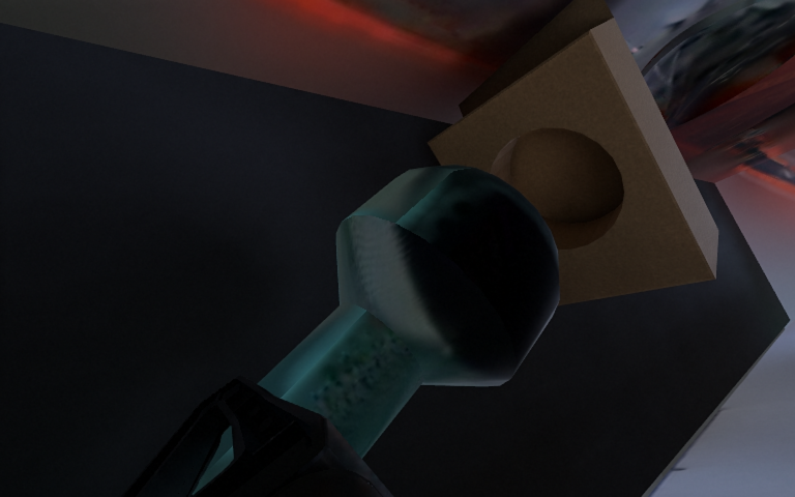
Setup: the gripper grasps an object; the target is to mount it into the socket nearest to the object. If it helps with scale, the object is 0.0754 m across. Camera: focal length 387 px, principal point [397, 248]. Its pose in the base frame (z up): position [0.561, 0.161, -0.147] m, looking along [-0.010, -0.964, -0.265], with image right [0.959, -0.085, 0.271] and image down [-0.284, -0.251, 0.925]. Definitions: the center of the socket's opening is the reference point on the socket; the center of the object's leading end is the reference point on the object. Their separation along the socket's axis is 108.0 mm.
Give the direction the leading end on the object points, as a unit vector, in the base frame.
[0.78, -0.35, -0.51]
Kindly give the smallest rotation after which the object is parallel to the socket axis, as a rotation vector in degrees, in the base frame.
[-7, 1, -11]
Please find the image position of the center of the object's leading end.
[478, 237]
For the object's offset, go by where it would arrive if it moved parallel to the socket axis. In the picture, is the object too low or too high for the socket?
It's too high in the picture.
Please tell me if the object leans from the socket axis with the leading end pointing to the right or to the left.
right
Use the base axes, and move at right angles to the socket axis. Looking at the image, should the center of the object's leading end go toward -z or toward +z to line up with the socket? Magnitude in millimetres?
+z, 17.5 mm
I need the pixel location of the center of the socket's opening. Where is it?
[549, 193]
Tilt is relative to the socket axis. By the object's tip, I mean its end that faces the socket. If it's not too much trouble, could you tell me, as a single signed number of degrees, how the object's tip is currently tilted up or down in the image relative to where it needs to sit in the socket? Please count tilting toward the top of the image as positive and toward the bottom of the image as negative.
+11.8°
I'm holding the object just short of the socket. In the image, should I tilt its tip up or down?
Down
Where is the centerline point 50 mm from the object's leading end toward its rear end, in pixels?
[395, 326]
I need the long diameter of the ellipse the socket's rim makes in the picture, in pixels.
137 px
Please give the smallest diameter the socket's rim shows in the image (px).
121 px
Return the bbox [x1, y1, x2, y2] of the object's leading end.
[413, 162, 560, 300]
